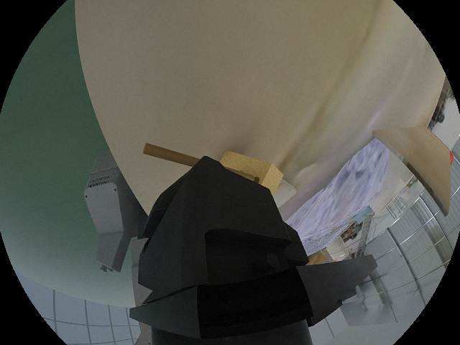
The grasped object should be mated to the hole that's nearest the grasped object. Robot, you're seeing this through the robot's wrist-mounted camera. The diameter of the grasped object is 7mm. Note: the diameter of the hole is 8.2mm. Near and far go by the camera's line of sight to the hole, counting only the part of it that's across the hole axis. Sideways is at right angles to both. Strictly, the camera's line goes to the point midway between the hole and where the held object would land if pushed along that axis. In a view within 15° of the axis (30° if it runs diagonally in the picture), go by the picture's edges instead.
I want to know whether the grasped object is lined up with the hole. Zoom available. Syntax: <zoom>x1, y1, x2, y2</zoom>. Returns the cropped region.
<zoom>230, 130, 330, 230</zoom>
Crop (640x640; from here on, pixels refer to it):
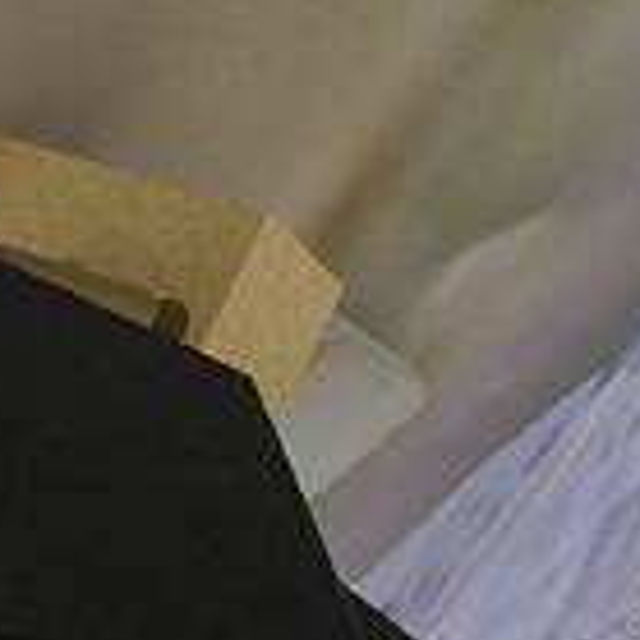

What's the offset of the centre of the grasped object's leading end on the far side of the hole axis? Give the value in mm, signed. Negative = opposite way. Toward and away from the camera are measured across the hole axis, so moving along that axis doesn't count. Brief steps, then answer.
Leading end at (139, 311), hole at (164, 323)
Gap along the axis ≈ 3.5 mm
Pushed straight in, it lands at (152, 319)
Its miss has a component of 12.6 px further from the camera
Scale that way ≈ 5.27 px/mm
Offset = 12.6 / 5.27 = 2.4 mm
Answer: 2.4

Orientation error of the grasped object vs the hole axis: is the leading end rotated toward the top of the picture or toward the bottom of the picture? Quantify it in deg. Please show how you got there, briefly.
Leading end at (139, 311)
10 mm back along its center line: (91, 297)
If it were straight, that would be at (100, 284)
The difference has a component of 15.4 px toward the bottom of the picture
At about 7.27 px/mm, that's 15.4 / 7.27 = 2.1 mm
Its tail end leans asin(2.1 / 10) = 12° that way, so its leading end points toward the top of the picture
Answer: 12° up

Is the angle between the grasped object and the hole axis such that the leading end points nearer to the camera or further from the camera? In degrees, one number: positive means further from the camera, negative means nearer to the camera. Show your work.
Leading end at (139, 311)
10 mm back along its center line: (91, 297)
If it were straight, that would be at (100, 284)
The difference has a component of 1.0 px further from the camera
At about 5.29 px/mm, that's 1.0 / 5.29 = 0.2 mm
Its tail end leans asin(0.2 / 10) = 1° that way, so its leading end points nearer to the camera
Answer: -1
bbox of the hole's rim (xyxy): [141, 297, 188, 350]
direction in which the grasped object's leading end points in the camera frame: [0.75, 0.21, 0.63]
